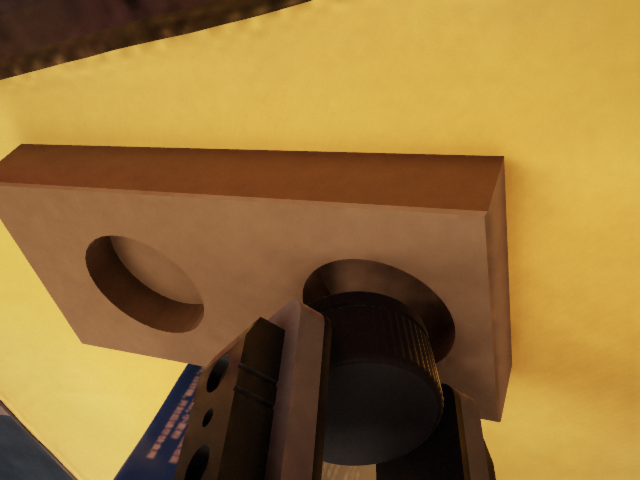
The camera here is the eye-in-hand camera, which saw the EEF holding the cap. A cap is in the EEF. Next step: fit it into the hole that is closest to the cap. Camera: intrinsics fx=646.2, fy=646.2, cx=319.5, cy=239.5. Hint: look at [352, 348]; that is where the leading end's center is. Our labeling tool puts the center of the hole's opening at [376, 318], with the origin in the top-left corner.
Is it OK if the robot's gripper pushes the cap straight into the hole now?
Not yet. Swing the cap's back end 21° left and 14° away from the camera, pivoting on its leading end. Shift the cap 2.0 mm right and 2.4 mm towards the camera. Then push it straight in.
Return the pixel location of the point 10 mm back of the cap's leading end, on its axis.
[357, 386]
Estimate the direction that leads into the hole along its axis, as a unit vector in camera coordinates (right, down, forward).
[0.36, -0.64, 0.68]
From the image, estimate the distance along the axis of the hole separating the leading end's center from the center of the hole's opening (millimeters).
7.5 mm
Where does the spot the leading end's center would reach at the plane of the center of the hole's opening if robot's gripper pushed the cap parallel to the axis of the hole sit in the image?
[364, 321]
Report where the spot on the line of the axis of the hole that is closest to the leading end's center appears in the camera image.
[364, 346]
